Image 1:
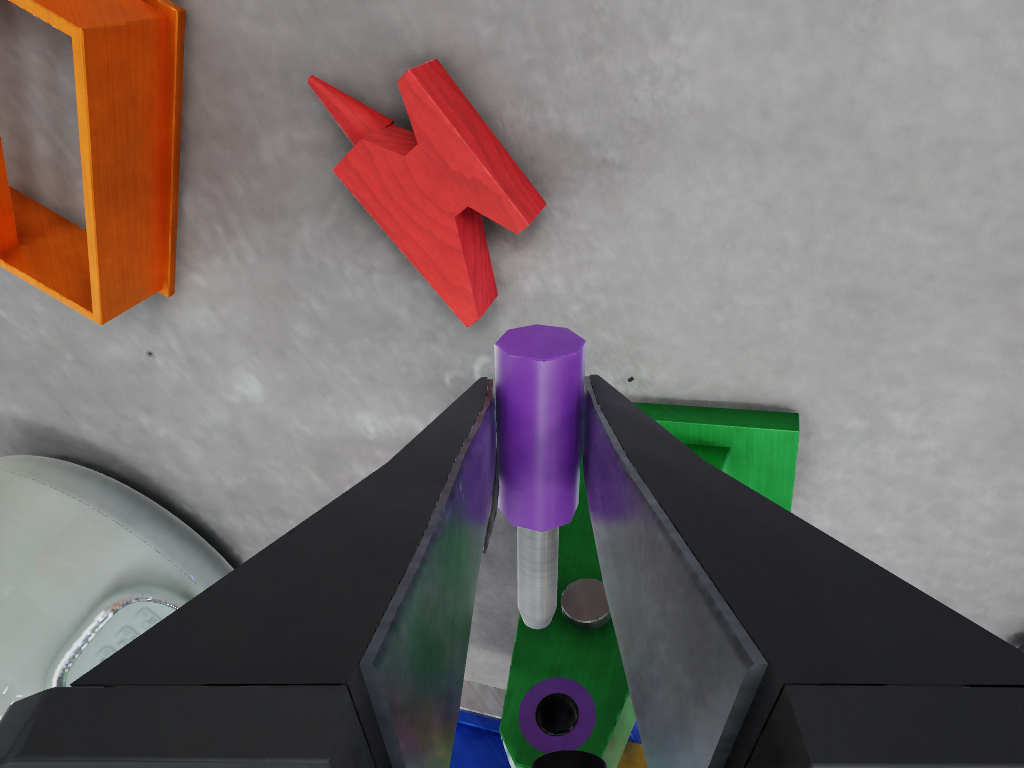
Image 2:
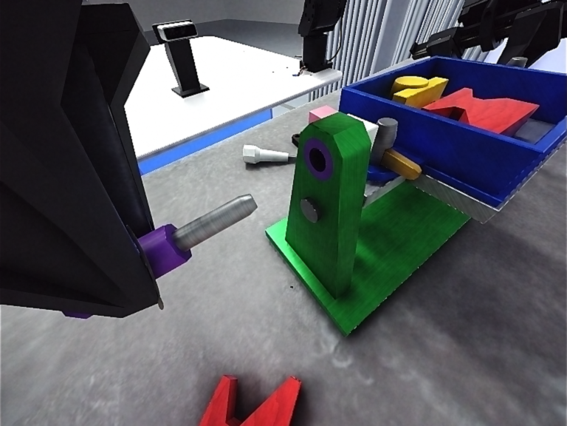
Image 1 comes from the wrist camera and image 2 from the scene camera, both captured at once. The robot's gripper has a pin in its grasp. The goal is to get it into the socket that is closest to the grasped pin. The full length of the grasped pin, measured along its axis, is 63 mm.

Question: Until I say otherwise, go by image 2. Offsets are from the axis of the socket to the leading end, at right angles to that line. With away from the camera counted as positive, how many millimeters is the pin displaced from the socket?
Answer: 1 mm
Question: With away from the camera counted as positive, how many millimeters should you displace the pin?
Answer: -1 mm
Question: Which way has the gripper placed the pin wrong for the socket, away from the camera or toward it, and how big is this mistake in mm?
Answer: Away from the camera, 1 mm.
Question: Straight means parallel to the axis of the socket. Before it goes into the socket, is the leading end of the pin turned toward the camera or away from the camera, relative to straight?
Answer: toward
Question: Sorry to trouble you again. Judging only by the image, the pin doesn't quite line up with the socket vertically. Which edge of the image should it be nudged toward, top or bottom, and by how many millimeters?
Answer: Top, 2 mm
